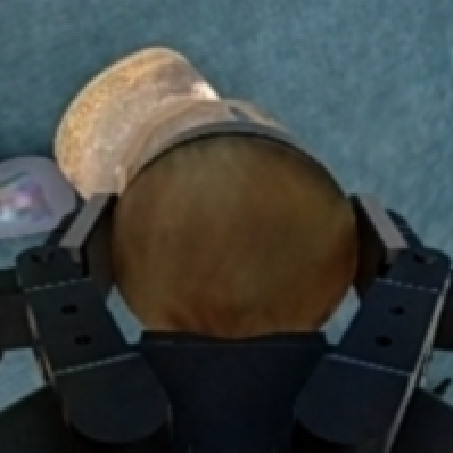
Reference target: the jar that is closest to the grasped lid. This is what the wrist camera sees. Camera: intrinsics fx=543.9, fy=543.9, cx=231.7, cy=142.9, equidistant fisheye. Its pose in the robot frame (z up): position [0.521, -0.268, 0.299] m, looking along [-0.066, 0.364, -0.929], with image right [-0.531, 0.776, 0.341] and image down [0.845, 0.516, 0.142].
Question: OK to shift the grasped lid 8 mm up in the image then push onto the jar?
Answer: Not yet. Swing the grasped lid's tail end 20° right and 4° up in the image, pivoting on its leading end. Then make that move, and push it straight on.
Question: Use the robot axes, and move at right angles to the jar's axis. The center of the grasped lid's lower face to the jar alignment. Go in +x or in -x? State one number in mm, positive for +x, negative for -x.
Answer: -7
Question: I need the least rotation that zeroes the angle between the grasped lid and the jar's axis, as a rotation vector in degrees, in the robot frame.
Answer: [-15, -15, 0]
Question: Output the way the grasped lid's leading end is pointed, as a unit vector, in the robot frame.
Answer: [-0.25, 0.25, -0.94]
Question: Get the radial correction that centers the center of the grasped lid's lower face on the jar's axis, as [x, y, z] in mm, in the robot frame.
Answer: [-6.6, -4.3, 0.0]
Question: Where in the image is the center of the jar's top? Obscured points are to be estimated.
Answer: (219, 196)
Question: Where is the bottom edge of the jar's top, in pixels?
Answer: (219, 284)
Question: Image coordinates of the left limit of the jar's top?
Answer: (123, 203)
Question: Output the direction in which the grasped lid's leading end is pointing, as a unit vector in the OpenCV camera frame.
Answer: [0.01, -0.21, 0.98]
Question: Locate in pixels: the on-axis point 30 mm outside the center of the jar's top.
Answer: (257, 223)
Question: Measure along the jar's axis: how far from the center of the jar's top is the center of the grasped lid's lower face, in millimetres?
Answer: 13 mm
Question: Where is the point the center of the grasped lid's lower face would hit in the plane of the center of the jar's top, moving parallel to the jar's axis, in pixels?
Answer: (218, 220)
